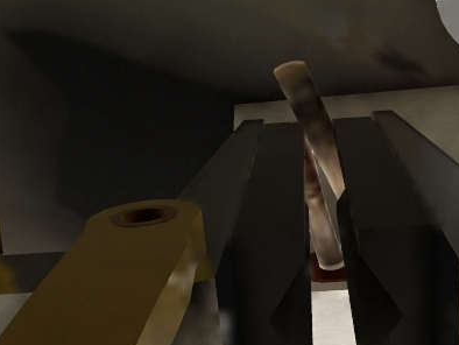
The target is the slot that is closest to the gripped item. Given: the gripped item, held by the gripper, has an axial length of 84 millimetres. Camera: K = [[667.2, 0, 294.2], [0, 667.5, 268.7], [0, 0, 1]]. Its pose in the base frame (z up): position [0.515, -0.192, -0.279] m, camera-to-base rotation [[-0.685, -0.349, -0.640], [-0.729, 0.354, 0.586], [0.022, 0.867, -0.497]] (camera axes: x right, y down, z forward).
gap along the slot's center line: 0.6 mm
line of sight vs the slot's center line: 30°
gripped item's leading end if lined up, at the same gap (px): [359, 261]
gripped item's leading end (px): [358, 262]

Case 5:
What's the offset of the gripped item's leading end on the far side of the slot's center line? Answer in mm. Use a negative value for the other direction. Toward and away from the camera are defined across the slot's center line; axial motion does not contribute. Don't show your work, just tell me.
-0.2

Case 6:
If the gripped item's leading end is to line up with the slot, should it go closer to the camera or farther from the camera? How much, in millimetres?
0.2 mm farther
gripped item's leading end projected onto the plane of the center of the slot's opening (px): [358, 263]
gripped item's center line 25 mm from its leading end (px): [342, 223]

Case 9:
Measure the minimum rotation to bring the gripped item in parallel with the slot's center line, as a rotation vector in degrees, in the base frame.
[4, 5, -8]
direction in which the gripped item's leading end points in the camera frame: [0.25, 0.38, 0.89]

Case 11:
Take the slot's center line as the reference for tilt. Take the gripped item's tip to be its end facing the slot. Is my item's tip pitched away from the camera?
Yes.

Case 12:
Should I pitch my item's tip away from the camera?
No.
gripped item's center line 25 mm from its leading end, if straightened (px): [356, 212]
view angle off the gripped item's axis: 25°
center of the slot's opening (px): [359, 262]

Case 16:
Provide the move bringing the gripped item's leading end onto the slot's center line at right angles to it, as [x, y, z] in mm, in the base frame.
[-0.2, -0.2, -0.2]
